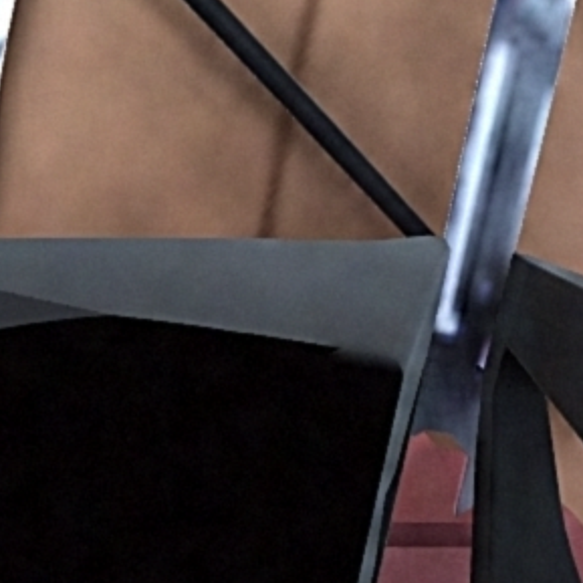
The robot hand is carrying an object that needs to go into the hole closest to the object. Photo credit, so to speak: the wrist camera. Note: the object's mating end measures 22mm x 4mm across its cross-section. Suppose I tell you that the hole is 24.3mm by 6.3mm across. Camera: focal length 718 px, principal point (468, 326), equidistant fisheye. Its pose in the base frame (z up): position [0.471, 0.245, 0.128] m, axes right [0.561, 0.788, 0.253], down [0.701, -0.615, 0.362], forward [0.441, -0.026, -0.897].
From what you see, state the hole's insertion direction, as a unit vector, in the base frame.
[0.69, -0.73, 0.00]
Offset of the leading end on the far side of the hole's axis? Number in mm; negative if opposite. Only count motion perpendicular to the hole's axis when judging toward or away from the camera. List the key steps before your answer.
Leading end at (420, 506), hole at (416, 534)
Gap along the axis ≈ 2.9 mm
Pushed straight in, it lands at (417, 521)
Its miss has a component of 12.7 px away from the camera
Scale that way ≈ 3.76 px/mm
Offset = 12.7 / 3.76 = 3.4 mm
Final answer: 3.4
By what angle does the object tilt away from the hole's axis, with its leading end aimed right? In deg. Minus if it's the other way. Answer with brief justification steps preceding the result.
Leading end at (420, 506)
50 mm back along its center line: (493, 184)
If it were straight, that would be at (485, 176)
The difference has a component of 9.3 px right
At about 8.04 px/mm, that's 9.3 / 8.04 = 1.2 mm
Its rear end leans asin(1.2 / 50) = 1° that way, so its leading end points left
Final answer: -1
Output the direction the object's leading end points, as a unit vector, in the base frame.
[0.69, -0.72, -0.10]
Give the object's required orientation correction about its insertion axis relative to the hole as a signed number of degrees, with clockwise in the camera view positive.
-13°
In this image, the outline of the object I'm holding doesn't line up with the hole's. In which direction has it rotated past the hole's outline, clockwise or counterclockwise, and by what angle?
Clockwise, 13°.
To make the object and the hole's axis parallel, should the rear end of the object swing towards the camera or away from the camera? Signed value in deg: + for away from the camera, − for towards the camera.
6
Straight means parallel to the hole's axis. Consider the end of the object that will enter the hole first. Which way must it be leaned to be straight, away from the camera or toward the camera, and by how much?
Toward the camera, 6°
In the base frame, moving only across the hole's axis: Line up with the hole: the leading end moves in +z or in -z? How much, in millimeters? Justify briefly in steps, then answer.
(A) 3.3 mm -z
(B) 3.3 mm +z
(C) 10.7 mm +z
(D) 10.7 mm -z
Move right ≈ 0.3 mm, along [0.69, 0.65, 0.30]
Move away from the camera ≈ -3.4 mm, along [0.22, 0.21, -0.95]
z: 0.3 × 0.3 + -3.4 × -0.95 = 3.3 mm
Final answer: B
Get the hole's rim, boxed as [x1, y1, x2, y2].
[333, 520, 498, 547]
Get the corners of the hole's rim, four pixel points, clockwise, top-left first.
(333, 520), (487, 522), (498, 547), (338, 546)
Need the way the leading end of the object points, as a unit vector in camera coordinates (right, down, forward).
[-0.21, 0.89, 0.41]
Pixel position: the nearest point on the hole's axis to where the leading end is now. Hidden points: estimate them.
(419, 519)
